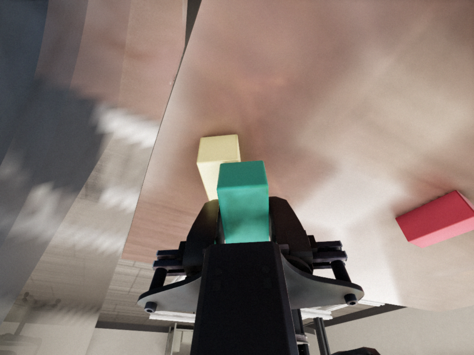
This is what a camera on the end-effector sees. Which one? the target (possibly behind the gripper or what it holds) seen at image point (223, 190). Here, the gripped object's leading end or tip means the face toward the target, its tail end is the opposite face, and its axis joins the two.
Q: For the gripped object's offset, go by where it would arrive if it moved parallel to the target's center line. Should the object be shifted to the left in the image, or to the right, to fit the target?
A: It should be shifted to the left.
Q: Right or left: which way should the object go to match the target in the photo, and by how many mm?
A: Left, 15.5 mm
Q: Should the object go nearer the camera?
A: No
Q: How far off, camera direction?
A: 2.7 mm too close to the camera.
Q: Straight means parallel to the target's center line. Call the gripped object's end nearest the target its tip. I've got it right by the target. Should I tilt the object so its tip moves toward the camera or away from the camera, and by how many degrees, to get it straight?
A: Tip toward the camera, 14°
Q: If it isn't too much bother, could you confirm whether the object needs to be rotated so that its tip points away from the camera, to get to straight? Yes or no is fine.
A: No
